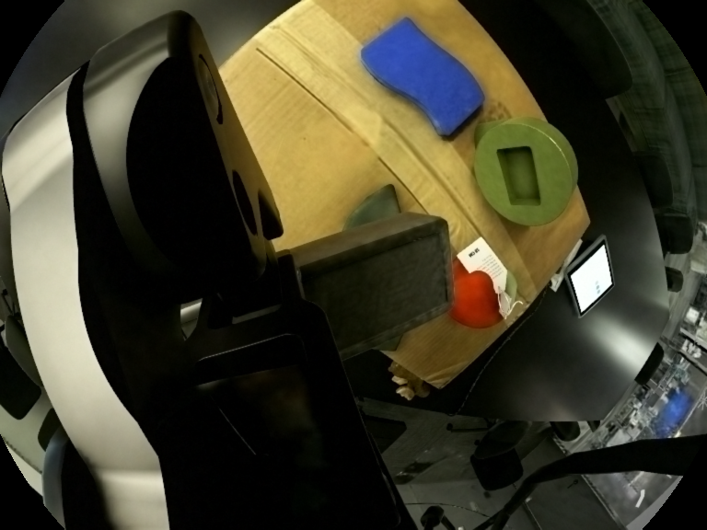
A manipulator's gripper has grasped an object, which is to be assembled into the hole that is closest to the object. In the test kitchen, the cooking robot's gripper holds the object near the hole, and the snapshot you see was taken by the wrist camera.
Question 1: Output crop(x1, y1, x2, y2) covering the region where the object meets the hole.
crop(270, 120, 630, 480)
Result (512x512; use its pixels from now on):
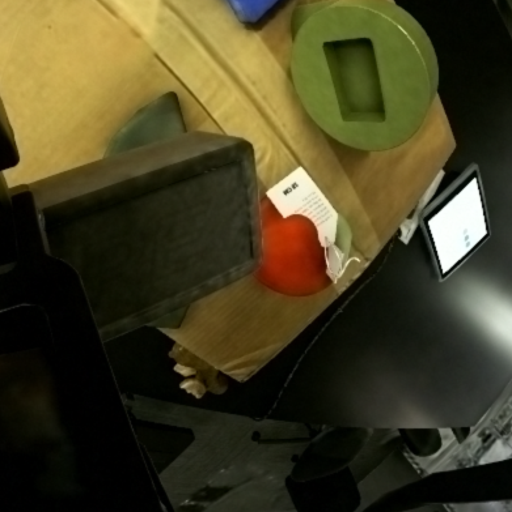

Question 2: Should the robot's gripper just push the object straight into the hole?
No. Swing the object's back end 16.0° to the right, pivoting on its leading end. Shift the object 1.3 mm to the left and 2.2 mm toward the bottom of the picture. Then slide it straight in.

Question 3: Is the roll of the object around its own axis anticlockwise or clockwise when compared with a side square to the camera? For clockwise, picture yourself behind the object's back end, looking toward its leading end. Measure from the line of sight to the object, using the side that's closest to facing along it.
Clockwise
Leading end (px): (236, 196)
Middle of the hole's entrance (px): (356, 81)
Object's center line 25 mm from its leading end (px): (178, 220)
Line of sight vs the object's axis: 58.2°
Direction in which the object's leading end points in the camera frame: [0.91, -0.34, 0.26]
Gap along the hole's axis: 124.2 mm
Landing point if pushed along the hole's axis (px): (359, 80)
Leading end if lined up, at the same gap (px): (232, 198)
